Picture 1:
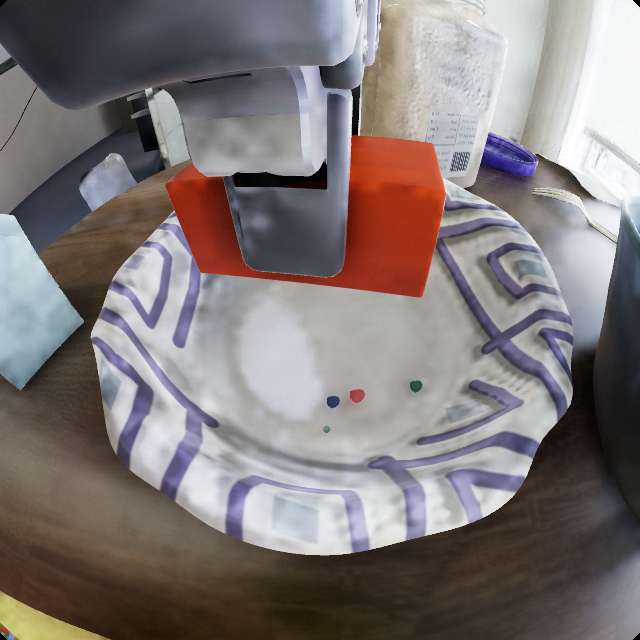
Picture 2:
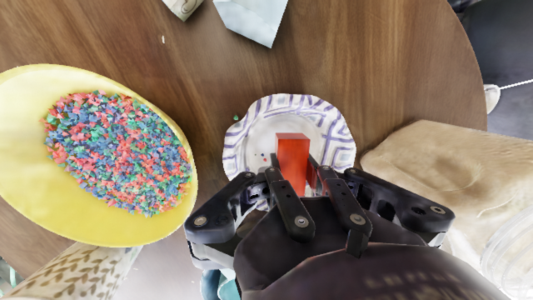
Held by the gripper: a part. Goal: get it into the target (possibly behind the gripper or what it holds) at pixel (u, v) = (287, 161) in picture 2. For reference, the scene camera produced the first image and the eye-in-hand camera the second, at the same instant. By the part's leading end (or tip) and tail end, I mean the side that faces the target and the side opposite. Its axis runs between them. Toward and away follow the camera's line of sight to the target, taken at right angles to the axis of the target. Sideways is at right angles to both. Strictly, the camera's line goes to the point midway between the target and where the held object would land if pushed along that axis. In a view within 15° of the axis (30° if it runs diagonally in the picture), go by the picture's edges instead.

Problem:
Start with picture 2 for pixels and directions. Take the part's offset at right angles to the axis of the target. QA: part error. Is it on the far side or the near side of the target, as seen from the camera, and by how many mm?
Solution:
Near side, 6 mm
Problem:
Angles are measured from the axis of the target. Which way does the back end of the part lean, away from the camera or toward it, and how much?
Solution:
Toward the camera, 3 degrees.
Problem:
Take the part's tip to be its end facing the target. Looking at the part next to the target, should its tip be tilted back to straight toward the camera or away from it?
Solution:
Its tip should be tilted back toward the camera.
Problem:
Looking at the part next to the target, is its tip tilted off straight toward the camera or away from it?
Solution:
Its tip is tilted off away from the camera.
